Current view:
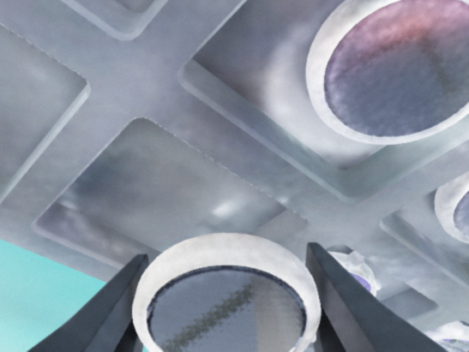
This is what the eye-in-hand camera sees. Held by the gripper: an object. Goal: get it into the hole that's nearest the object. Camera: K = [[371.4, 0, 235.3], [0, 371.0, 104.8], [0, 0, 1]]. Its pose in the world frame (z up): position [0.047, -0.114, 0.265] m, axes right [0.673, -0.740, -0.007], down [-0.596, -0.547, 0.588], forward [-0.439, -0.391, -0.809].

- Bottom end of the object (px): (227, 295)
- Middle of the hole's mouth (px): (171, 227)
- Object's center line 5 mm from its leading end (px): (226, 313)
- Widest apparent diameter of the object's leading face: 173 px
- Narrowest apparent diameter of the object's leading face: 122 px
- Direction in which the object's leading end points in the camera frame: [-0.01, -0.40, 0.91]
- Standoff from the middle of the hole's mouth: 22.1 mm
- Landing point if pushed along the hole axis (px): (229, 223)

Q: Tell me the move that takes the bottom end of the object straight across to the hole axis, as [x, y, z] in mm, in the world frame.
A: [-13.9, 11.5, 0.0]

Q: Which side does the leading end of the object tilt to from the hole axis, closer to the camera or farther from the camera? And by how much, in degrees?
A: Farther, 12°

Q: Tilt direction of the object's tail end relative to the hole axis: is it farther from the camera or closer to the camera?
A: Closer

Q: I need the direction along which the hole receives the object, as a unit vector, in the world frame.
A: [0.00, 0.00, -1.00]

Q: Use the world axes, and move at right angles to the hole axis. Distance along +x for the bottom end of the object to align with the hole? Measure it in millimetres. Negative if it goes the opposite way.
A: -13.9

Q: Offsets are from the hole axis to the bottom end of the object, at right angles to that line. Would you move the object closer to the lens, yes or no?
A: No
